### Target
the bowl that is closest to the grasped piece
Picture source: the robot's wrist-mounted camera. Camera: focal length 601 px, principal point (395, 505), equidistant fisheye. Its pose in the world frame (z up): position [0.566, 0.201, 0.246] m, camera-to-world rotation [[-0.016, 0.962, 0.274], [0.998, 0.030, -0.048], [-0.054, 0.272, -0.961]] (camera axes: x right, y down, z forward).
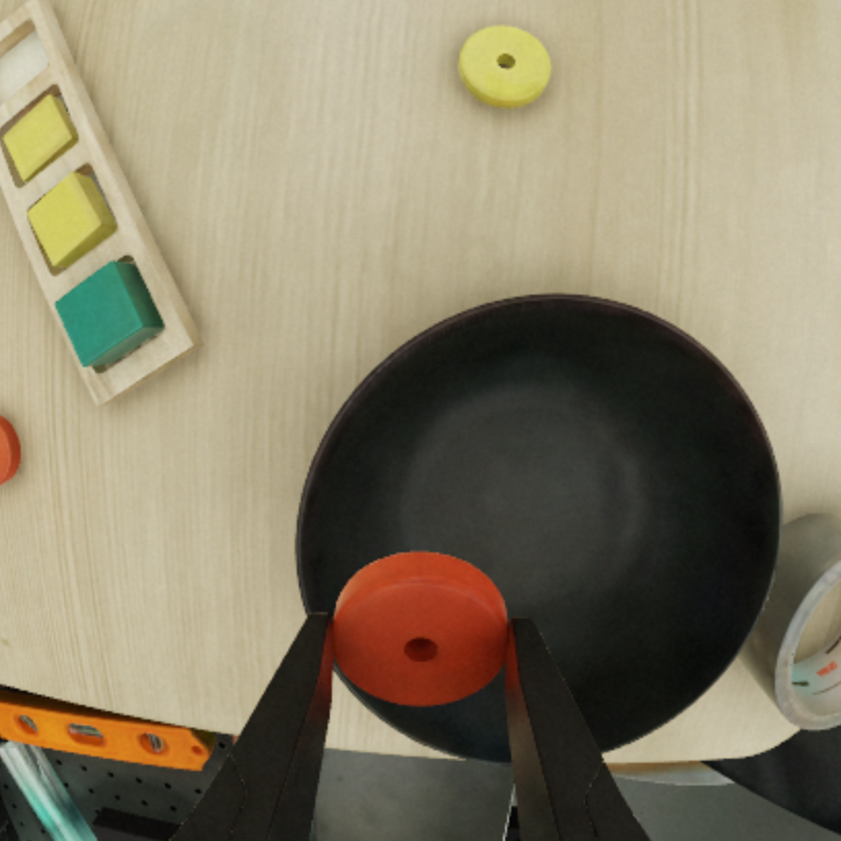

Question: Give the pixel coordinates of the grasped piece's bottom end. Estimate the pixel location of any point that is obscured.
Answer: (420, 618)
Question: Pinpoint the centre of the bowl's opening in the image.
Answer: (557, 564)
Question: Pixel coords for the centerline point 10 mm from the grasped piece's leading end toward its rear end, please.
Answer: (419, 650)
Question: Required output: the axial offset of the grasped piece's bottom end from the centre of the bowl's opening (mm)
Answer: 63
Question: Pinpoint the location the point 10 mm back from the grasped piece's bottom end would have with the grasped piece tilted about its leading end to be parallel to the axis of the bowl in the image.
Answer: (419, 640)
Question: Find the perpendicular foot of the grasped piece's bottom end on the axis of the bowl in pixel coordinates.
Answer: (609, 663)
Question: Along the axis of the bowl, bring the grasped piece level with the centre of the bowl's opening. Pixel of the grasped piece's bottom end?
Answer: (423, 528)
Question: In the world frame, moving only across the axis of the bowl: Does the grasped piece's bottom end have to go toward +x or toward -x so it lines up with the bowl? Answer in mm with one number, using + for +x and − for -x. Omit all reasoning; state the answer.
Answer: 11
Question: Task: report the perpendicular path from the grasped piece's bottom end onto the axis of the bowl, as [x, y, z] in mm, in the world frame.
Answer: [11.1, 43.9, 0.0]
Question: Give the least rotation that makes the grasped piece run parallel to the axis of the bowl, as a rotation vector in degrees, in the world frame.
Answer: [0, -14, 0]
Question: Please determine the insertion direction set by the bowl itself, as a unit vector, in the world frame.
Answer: [0.00, 0.00, -1.00]
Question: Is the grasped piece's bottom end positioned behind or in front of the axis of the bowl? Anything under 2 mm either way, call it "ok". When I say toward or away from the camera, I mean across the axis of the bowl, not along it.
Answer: In front
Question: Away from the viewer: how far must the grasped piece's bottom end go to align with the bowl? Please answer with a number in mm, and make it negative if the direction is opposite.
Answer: 25
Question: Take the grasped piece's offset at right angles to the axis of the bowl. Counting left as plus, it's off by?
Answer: 38 mm
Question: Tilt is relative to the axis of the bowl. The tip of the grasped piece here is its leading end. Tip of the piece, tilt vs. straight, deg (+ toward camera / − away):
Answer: 14°
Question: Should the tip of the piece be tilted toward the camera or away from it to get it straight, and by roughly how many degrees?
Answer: Away from the camera, 14°
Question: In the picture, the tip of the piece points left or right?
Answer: right
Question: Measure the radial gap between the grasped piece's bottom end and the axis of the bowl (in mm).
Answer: 45
